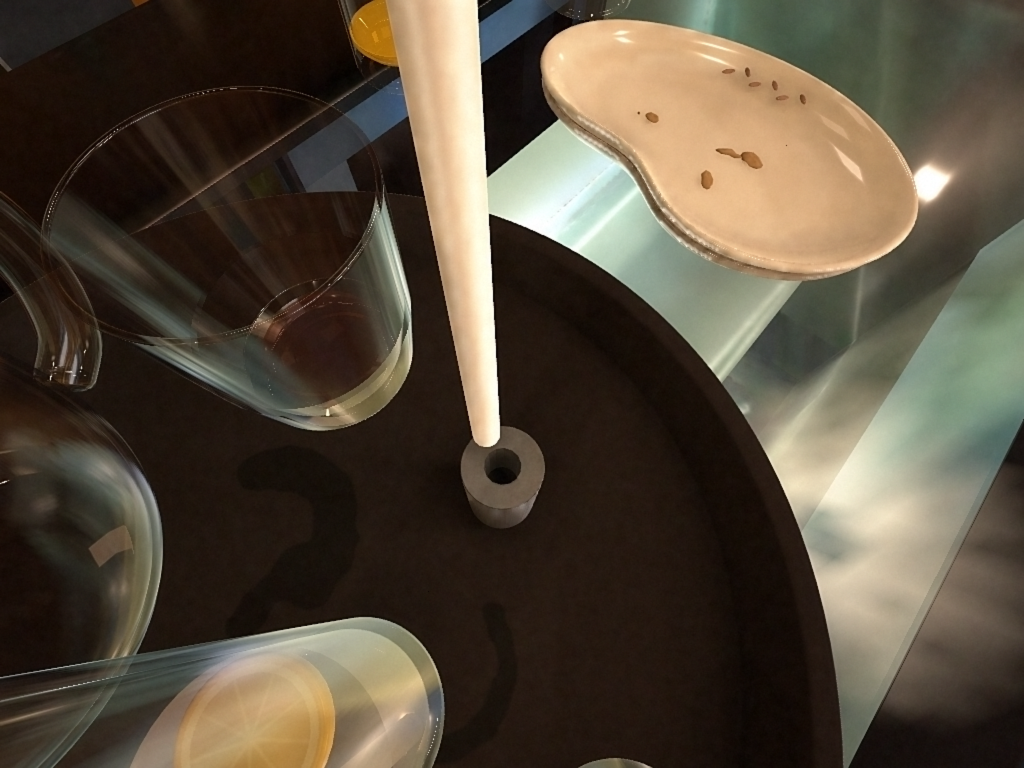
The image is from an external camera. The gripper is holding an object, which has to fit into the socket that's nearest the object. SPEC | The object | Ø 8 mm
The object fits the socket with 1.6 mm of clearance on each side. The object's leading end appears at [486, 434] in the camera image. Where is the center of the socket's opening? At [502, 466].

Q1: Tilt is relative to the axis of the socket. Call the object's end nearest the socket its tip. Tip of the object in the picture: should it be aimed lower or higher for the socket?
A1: higher

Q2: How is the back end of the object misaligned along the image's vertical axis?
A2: Tilted up

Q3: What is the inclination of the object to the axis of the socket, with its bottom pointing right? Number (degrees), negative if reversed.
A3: 1

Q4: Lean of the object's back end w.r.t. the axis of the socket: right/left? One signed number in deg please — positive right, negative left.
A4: -1

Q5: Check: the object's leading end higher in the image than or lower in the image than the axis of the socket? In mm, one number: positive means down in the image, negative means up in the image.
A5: -7.8
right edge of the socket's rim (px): [521, 466]
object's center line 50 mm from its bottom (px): [475, 346]
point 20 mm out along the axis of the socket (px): [503, 448]
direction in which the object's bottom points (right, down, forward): [0.00, 0.44, 0.90]

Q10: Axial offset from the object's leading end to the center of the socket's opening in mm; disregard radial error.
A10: Can't tell exactly when looking along the axis: probably 1 to 16 mm. A look from the side would settle it.
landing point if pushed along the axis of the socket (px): [486, 440]
